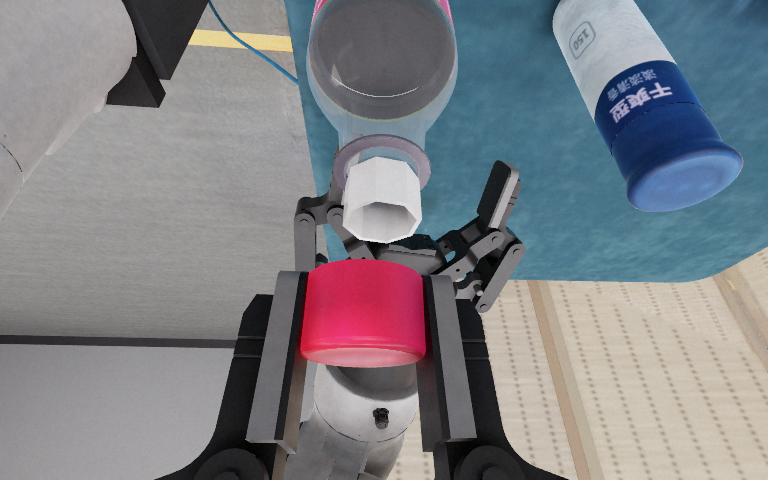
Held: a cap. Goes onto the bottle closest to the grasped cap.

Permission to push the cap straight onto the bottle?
No. Swing the cap's rear end 4° towards the camera, pivoting on its leading end. Shift the cap 4 mm right and 6 mm away from the camera. Then slide it straight on.

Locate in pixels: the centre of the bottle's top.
(381, 222)

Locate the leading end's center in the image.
(365, 283)

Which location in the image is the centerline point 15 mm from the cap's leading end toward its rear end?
(363, 341)

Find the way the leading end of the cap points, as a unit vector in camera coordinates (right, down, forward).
[0.01, -0.89, 0.46]

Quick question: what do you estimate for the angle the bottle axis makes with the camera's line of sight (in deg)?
56°

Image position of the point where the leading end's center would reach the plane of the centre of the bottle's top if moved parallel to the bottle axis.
(367, 211)
